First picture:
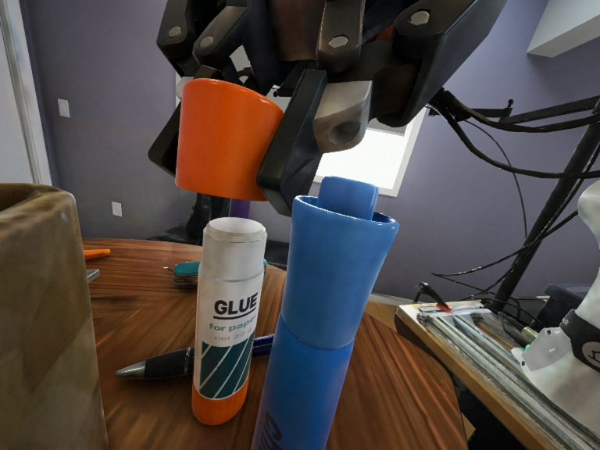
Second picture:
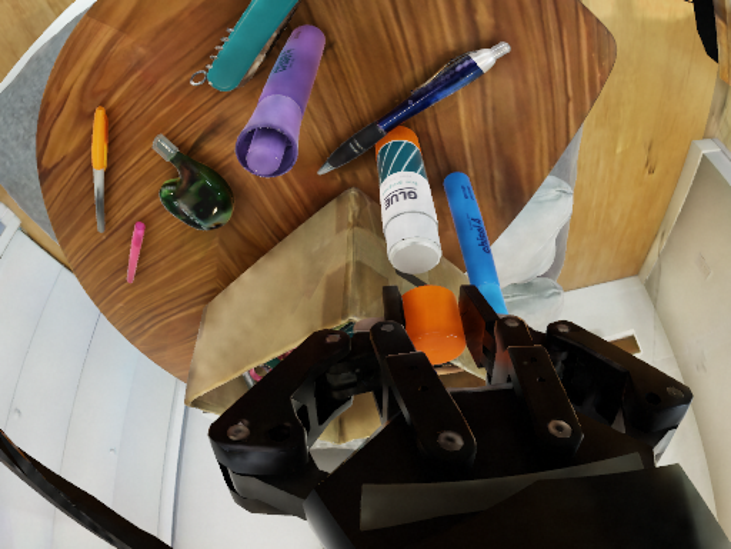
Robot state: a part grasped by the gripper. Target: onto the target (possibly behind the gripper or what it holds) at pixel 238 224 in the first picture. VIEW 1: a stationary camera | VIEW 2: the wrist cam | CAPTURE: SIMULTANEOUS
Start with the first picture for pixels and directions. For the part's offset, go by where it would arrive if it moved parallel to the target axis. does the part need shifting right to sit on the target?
yes

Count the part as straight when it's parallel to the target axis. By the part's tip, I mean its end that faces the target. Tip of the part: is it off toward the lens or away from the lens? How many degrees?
Toward the lens, 3°

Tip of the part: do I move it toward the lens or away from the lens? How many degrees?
Away from the lens, 3°

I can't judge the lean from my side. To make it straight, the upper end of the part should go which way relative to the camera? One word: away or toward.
toward

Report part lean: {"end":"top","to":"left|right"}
{"end":"top","to":"right"}

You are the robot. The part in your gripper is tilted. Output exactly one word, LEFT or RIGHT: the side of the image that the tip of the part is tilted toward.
LEFT

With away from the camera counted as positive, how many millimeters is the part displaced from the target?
-14.1 mm

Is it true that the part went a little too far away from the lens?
No
